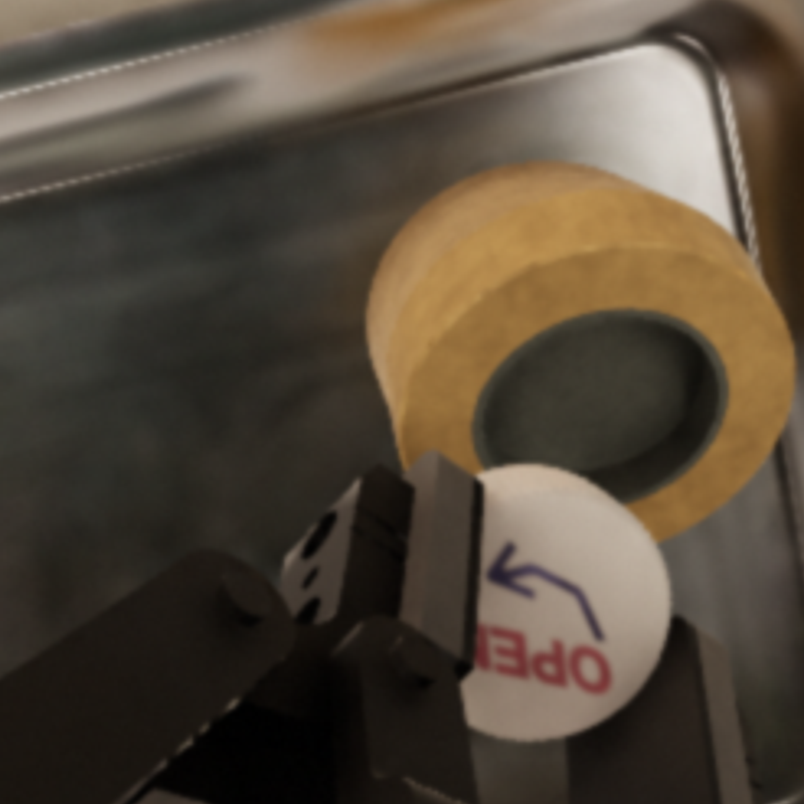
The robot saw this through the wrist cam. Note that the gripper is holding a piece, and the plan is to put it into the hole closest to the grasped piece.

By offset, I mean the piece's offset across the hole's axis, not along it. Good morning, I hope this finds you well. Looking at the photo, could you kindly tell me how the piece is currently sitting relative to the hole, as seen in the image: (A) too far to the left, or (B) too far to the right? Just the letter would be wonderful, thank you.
A
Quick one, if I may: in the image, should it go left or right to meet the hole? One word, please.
right
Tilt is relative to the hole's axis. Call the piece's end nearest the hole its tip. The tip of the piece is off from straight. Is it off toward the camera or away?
away
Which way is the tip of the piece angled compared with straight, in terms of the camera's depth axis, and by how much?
Away from the camera, 26°
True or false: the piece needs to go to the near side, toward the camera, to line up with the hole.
False
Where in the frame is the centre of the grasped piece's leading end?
(516, 591)
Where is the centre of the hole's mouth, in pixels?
(602, 415)
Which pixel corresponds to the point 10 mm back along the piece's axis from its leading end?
(539, 615)
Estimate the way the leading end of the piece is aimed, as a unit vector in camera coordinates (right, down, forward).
[-0.21, -0.05, 0.98]
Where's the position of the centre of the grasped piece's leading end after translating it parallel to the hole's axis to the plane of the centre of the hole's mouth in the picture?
(468, 416)
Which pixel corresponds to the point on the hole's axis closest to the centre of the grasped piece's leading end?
(665, 586)
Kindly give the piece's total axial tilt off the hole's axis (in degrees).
28
